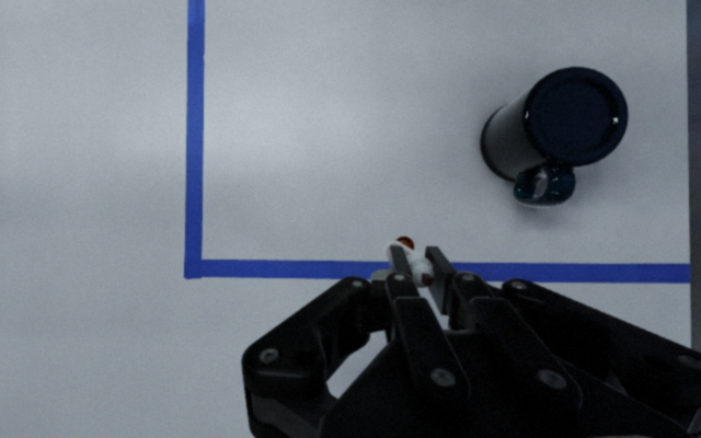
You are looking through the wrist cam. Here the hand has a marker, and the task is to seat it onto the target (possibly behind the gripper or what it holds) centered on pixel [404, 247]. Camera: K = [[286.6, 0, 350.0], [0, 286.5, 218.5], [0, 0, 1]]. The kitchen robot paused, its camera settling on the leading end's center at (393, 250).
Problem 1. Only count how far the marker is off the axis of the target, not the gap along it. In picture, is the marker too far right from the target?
No
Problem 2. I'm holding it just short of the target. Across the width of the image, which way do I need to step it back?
To the right.
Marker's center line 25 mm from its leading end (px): (398, 254)
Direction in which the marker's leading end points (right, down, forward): [0.01, -0.02, 1.00]
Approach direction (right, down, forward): [0.06, 0.01, 1.00]
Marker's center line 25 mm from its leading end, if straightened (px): (397, 253)
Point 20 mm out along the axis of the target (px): (408, 249)
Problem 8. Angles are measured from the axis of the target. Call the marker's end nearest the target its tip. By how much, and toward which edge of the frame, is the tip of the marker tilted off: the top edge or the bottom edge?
2° toward the top edge
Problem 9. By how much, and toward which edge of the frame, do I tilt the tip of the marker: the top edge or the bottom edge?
2° toward the bottom edge
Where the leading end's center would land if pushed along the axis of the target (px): (393, 250)
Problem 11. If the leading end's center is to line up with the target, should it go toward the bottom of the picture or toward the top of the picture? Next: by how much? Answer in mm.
2.4 mm up
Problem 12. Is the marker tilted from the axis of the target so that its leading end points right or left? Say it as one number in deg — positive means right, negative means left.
-3
